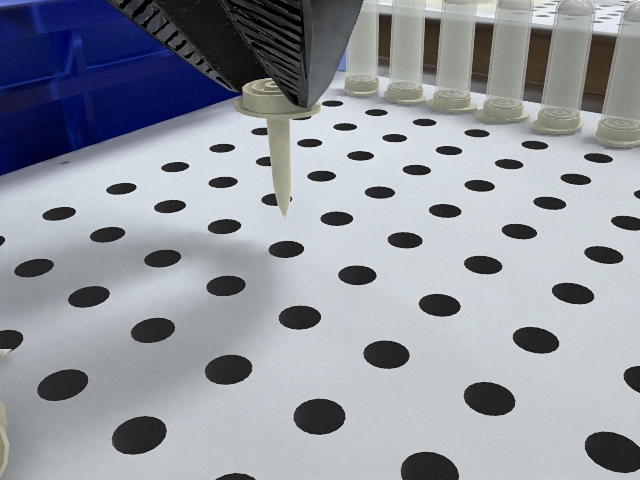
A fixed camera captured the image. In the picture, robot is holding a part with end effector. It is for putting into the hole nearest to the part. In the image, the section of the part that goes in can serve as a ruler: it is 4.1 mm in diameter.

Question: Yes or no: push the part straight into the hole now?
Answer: Yes. It's lined up and straight, so slide it straight in.
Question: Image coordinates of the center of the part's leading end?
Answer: [284, 221]
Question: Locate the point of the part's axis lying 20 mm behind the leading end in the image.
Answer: [280, 153]
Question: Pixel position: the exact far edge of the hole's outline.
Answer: [285, 240]
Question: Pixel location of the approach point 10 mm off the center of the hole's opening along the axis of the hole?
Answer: [285, 217]
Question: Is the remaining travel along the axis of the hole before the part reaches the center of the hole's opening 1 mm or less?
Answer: No
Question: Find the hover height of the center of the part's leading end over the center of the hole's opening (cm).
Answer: 0.9
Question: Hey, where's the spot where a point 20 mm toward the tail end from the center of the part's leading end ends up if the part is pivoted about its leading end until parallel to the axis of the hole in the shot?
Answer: [282, 153]
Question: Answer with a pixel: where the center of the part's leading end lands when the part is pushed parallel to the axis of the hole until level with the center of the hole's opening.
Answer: [286, 249]
